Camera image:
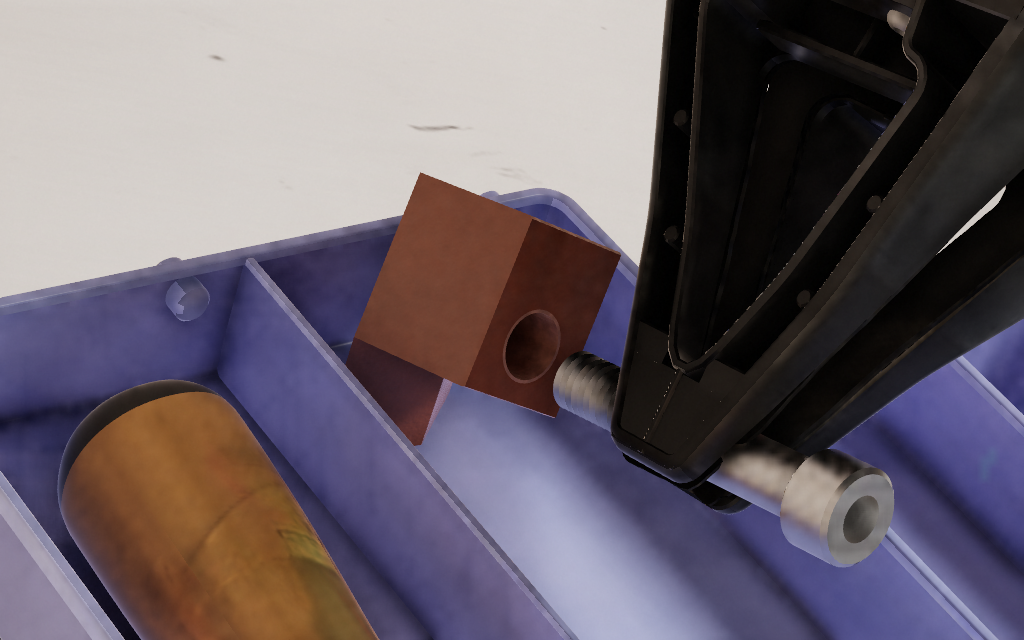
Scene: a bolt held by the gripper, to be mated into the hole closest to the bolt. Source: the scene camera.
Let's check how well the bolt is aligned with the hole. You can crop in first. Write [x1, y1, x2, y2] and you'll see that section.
[410, 290, 620, 500]
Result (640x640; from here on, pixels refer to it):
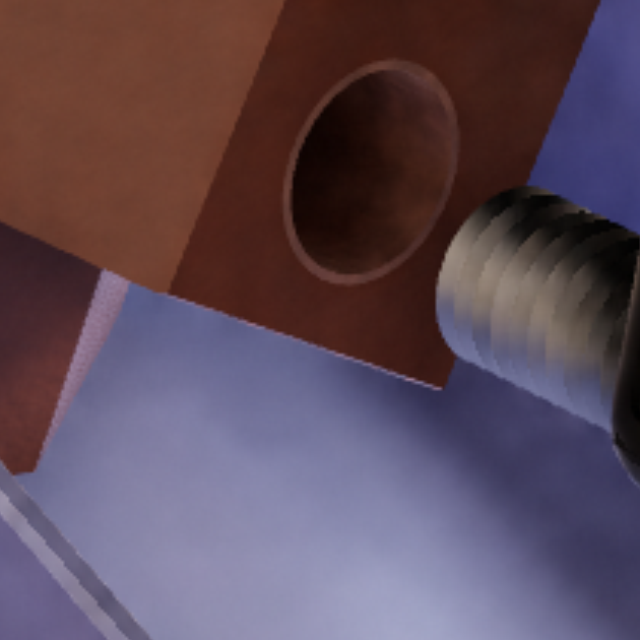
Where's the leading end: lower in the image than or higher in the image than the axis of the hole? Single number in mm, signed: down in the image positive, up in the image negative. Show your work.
Leading end at [497, 270], hole at [371, 172]
Gap along the axis ≈ 10.2 mm
Pushed straight in, it lands at [351, 206]
Its miss has a component of 39.1 px down in the image
Scale that way ≈ 21.29 px/mm
Offset = 39.1 / 21.29 = 1.8 mm
Answer: 1.8
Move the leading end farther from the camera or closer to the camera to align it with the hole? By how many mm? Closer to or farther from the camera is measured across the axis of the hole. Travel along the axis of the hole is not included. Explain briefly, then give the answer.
Leading end at [497, 270], hole at [371, 172]
Gap along the axis ≈ 10.2 mm
Pushed straight in, it lands at [351, 206]
Its miss has a component of 5.2 px closer to the camera
Scale that way ≈ 14.69 px/mm
Offset = 5.2 / 14.69 = 0.4 mm
Answer: 0.4 mm farther
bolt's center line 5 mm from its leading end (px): [569, 305]
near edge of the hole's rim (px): [303, 142]
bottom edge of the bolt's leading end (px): [457, 356]
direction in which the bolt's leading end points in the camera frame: [-0.65, -0.31, 0.69]
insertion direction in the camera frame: [-0.66, -0.28, 0.70]
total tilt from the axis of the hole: 2 deg
